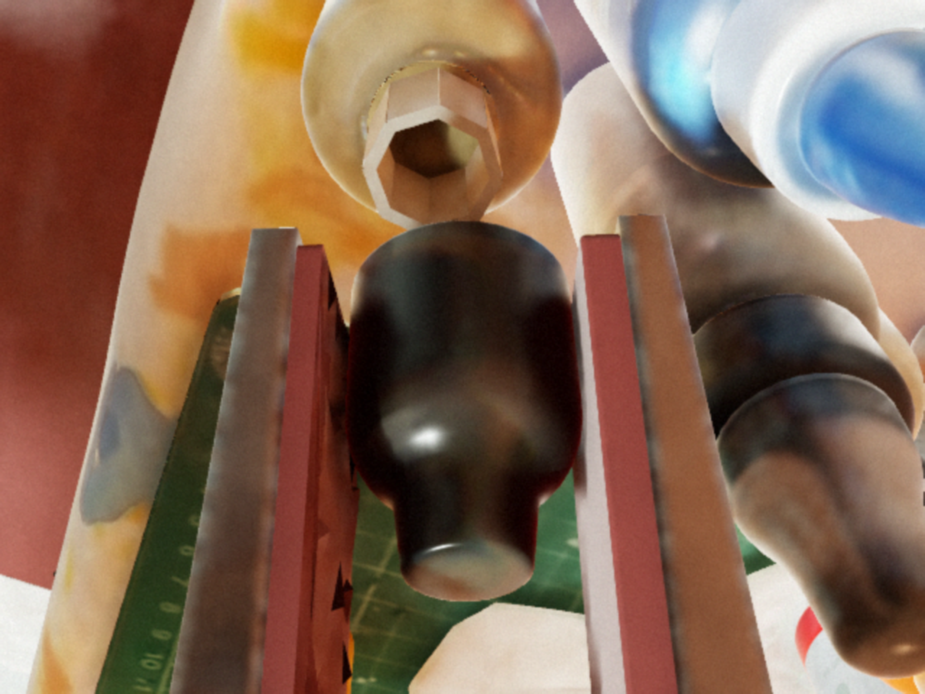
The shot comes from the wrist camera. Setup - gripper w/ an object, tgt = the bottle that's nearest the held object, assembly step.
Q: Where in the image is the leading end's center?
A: (460, 295)

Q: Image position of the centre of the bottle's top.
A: (433, 174)

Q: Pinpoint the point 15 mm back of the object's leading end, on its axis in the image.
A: (464, 436)

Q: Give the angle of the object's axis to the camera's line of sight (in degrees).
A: 48

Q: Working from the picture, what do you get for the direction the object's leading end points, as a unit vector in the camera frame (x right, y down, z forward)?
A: [-0.02, -0.78, 0.62]

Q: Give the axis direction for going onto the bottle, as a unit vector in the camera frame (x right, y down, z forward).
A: [-0.03, -0.52, 0.85]

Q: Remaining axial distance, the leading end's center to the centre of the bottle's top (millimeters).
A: 20.8 mm

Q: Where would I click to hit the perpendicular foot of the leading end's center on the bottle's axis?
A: (433, 260)

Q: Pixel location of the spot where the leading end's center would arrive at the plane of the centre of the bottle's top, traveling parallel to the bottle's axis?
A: (455, 205)

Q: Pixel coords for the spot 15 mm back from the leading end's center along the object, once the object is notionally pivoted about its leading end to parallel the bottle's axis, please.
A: (465, 388)

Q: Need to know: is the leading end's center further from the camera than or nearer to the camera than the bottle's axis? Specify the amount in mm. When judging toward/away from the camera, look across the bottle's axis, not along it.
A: 3.6 mm further

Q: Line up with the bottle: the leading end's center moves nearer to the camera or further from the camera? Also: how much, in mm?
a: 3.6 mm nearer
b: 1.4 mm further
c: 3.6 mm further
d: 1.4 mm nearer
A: a

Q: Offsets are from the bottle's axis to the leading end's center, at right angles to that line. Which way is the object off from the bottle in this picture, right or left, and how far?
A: Right, 2.2 mm

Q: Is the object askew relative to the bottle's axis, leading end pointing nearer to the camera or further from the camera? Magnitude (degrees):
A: 20° nearer

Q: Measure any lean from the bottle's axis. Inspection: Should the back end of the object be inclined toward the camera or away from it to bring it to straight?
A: The back end should be inclined 20° toward the camera.
